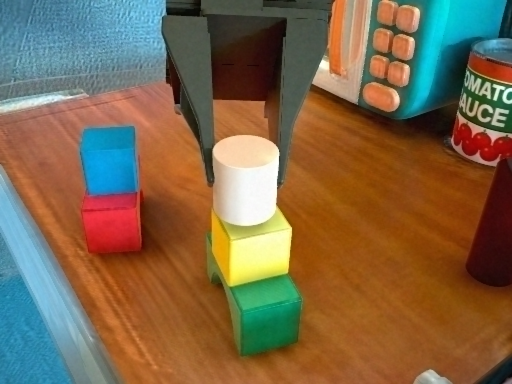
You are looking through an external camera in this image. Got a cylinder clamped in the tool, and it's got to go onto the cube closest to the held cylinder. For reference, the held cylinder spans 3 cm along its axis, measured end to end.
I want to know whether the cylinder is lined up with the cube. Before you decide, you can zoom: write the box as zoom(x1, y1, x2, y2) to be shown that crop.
zoom(160, 130, 330, 300)
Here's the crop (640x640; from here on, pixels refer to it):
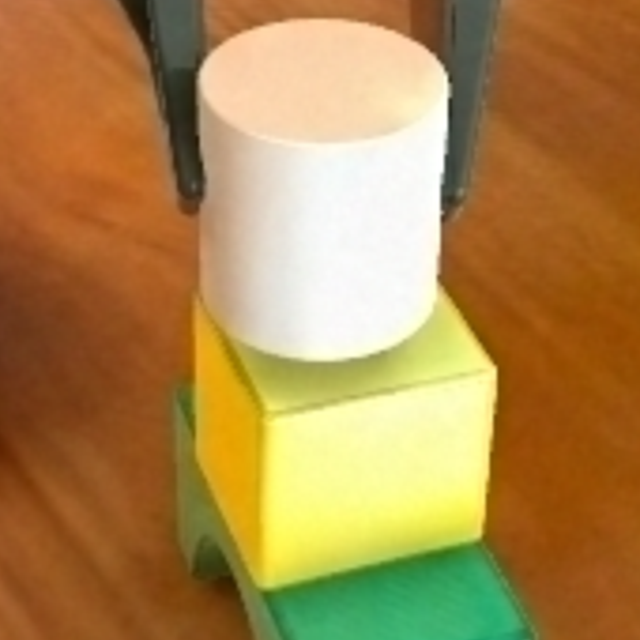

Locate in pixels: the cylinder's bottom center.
(318, 289)

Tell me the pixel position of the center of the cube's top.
(343, 326)

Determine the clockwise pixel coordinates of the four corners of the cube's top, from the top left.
(189, 284), (416, 242), (506, 370), (261, 421)

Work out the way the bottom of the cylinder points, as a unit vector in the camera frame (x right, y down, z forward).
[-0.03, 0.82, 0.57]

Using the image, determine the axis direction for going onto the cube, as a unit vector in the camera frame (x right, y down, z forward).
[-0.03, 0.83, 0.55]

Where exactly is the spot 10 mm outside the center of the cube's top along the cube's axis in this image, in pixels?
(345, 259)

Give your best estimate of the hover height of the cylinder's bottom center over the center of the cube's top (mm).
5.8 mm

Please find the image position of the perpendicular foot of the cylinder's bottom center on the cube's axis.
(345, 287)

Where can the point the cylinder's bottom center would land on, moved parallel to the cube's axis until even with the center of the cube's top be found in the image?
(317, 328)

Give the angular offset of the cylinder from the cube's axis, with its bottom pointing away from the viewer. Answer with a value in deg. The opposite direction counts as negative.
1

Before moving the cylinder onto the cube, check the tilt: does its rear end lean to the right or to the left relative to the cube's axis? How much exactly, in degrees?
0°
